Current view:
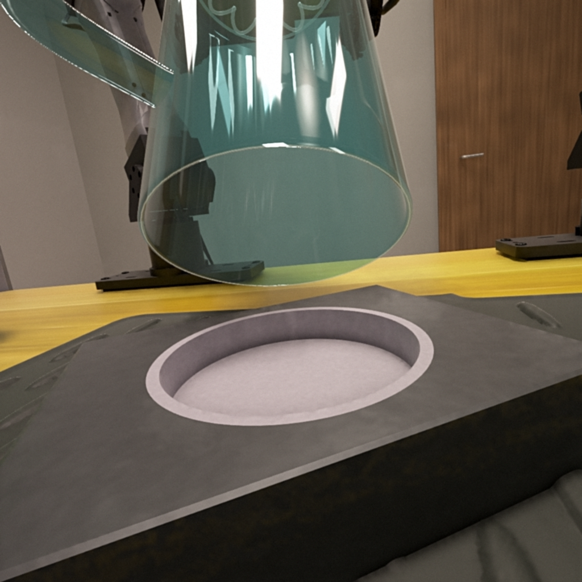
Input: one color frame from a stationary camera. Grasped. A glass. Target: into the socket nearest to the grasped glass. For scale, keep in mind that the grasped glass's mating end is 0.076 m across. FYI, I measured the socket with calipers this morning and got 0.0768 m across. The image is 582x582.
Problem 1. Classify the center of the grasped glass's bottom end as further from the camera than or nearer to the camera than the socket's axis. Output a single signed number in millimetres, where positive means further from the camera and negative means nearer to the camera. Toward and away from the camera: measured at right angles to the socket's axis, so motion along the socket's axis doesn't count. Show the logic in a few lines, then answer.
Leading end at [278, 239], socket at [288, 345]
Gap along the axis ≈ 32.7 mm
Pushed straight in, it lands at [290, 344]
Its miss has a component of 0.8 px further from the camera
Scale that way ≈ 1.17 px/mm
Offset = 0.8 / 1.17 = 0.7 mm
=> 0.7
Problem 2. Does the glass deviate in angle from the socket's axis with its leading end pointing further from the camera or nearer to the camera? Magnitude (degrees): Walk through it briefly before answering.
If it were straight, the glass would be seen about 86° from end-on
It's seen about 119° from end-on
Its back end leans 119 - 86 = 33° further from the camera, so its leading end points nearer to the camera
=> Nearer, 33°
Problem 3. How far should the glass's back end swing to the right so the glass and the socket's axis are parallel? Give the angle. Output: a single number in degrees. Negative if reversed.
-4
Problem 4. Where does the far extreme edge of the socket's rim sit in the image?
[284, 311]
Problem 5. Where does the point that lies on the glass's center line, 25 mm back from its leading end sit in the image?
[274, 169]
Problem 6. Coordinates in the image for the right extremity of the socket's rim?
[410, 330]
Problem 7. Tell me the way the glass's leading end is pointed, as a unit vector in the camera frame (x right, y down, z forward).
[0.06, 0.93, -0.35]
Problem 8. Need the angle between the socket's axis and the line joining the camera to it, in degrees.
69°
